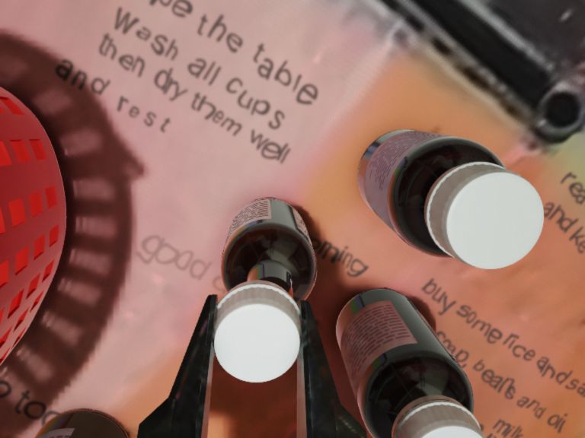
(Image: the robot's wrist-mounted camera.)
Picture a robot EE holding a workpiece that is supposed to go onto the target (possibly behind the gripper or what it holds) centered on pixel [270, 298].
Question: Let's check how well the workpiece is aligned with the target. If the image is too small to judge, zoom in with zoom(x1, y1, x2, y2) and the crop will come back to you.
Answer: zoom(160, 200, 340, 380)
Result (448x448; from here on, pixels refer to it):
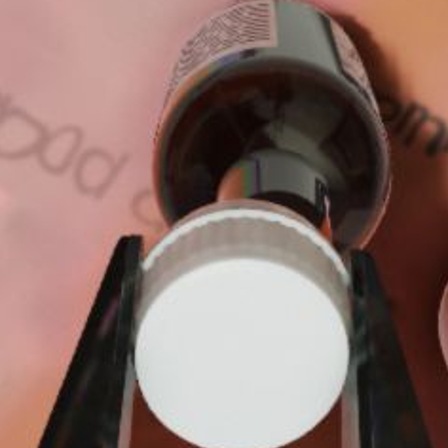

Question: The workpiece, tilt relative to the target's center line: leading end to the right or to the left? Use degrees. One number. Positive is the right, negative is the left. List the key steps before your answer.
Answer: Leading end at (242, 291)
10 mm back along its center line: (242, 334)
If it were straight, that would be at (241, 333)
The difference has a component of 0.6 px to the right
At about 10.22 px/mm, that's 0.6 / 10.22 = 0.1 mm
Its back end leans asin(0.1 / 10) = 1° that way, so its leading end points to the left
Final answer: -1

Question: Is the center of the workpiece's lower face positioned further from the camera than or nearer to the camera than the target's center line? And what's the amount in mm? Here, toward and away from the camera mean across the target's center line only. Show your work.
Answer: Leading end at (242, 291), target at (275, 244)
Gap along the axis ≈ 25.2 mm
Pushed straight on, it lands at (244, 209)
Its miss has a component of 35.2 px nearer to the camera
Scale that way ≈ 7.48 px/mm
Offset = 35.2 / 7.48 = 4.7 mm
Final answer: Nearer, 4.7 mm
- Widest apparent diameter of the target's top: 114 px
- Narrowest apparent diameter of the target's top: 105 px
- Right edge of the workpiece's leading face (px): (343, 289)
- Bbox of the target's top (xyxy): [218, 190, 331, 297]
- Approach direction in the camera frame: [-0.06, -0.22, 0.97]
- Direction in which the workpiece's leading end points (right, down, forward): [-0.06, -0.23, 0.97]
